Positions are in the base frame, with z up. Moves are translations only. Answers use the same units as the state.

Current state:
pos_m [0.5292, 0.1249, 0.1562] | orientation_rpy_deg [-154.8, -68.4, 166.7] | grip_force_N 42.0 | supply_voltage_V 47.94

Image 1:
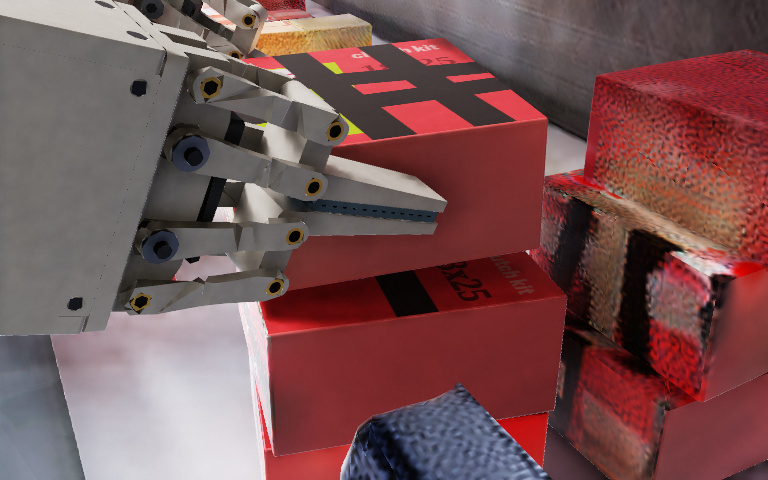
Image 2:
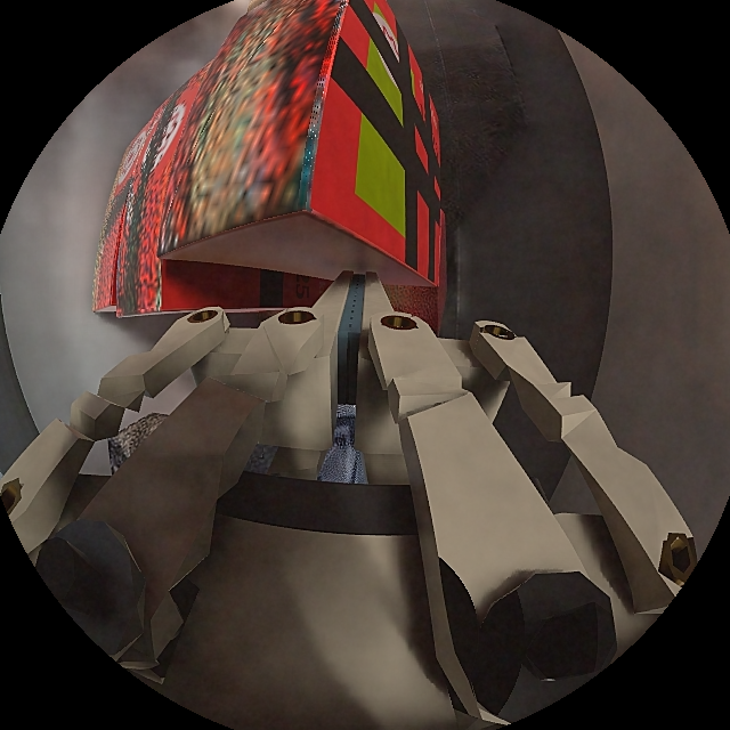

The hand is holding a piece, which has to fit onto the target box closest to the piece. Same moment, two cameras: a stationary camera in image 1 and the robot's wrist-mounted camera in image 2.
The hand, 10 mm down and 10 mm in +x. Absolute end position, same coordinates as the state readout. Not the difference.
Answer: [0.5392, 0.1249, 0.1462]
